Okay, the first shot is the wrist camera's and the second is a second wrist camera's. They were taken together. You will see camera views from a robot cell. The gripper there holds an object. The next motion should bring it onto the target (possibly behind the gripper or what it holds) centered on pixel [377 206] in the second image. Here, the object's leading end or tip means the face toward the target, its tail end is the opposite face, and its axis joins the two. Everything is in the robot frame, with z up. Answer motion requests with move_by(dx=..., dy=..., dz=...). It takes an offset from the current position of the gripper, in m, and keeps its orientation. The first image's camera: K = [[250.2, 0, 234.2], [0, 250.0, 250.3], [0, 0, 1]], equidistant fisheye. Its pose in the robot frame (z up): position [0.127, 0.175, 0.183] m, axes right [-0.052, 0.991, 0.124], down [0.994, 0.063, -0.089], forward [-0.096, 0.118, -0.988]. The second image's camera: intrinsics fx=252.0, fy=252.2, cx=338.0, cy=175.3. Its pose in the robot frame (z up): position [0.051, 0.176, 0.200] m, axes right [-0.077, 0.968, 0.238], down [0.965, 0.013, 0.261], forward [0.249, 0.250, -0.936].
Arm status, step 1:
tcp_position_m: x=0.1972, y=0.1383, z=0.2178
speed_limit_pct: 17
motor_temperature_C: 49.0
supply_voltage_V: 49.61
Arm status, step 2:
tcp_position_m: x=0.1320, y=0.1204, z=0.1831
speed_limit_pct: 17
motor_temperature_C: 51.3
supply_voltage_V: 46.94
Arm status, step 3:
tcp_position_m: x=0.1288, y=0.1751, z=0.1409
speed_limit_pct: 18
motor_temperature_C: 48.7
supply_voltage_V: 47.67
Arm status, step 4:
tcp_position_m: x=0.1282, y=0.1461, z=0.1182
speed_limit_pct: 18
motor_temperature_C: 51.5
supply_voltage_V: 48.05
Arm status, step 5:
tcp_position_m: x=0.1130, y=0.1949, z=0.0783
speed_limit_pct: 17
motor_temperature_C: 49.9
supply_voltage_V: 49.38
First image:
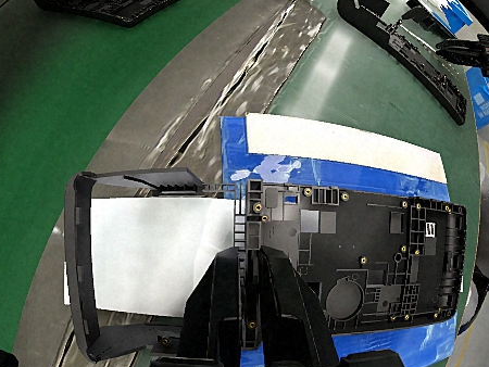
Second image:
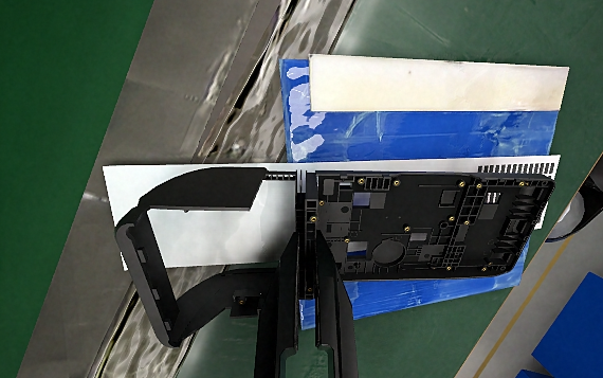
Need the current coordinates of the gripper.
x=0.1130, y=0.1949, z=0.0783

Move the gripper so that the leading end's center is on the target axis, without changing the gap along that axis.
move_by(dx=-0.0031, dy=0.0060, dz=0.0000)
